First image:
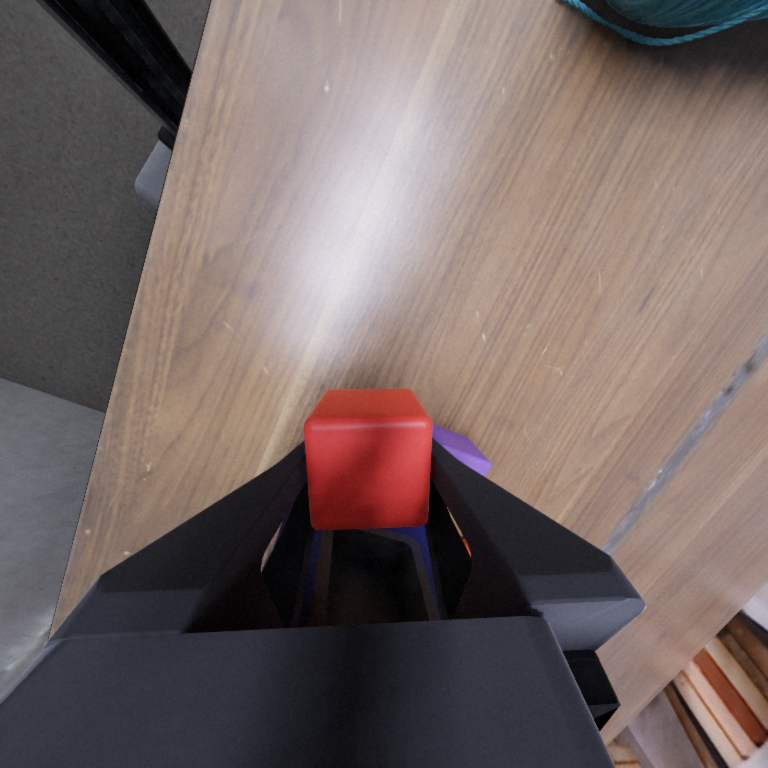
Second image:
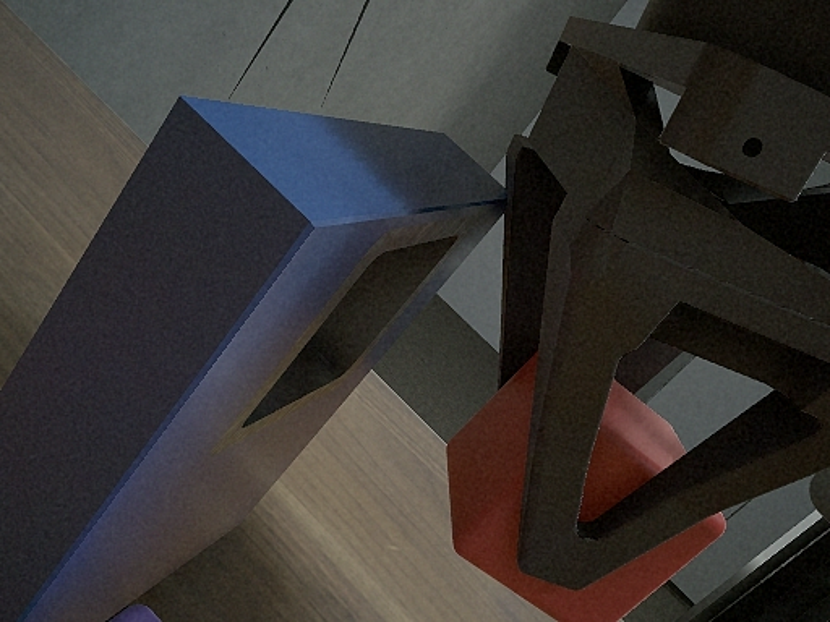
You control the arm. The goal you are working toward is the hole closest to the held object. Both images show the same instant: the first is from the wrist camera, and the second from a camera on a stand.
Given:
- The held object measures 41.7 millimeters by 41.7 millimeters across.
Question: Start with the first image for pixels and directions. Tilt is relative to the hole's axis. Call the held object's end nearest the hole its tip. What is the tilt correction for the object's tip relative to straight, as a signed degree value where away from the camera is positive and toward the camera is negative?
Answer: -9°
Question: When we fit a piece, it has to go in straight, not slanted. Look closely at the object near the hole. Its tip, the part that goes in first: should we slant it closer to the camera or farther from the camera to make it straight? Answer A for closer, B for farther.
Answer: A
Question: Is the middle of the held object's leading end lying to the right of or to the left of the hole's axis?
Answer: Left
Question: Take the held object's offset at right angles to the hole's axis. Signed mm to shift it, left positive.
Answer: -19.3 mm
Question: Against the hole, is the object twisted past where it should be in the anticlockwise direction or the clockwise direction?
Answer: clockwise
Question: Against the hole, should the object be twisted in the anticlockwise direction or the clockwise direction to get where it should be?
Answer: anticlockwise
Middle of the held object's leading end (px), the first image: [370, 494]
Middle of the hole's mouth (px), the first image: [377, 575]
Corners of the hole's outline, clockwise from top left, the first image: [334, 522], [410, 544], [435, 645], [324, 624]
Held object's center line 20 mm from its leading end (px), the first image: [369, 451]
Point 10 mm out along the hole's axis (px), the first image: [386, 558]
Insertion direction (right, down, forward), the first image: [-0.42, 0.89, 0.20]
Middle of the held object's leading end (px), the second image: [504, 432]
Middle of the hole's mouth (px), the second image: [358, 325]
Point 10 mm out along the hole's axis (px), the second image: [392, 359]
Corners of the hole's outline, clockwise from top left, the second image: [377, 253], [462, 233], [344, 375], [236, 432]
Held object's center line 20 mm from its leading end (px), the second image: [569, 480]
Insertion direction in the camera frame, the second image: [-0.71, -0.68, 0.16]
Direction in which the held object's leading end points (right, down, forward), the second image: [-0.77, -0.59, -0.25]
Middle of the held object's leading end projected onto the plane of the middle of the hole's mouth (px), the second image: [387, 319]
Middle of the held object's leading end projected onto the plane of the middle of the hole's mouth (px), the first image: [337, 558]
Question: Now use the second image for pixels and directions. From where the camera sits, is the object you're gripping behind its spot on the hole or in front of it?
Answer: Behind
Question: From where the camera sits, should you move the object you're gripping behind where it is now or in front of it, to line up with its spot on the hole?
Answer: In front
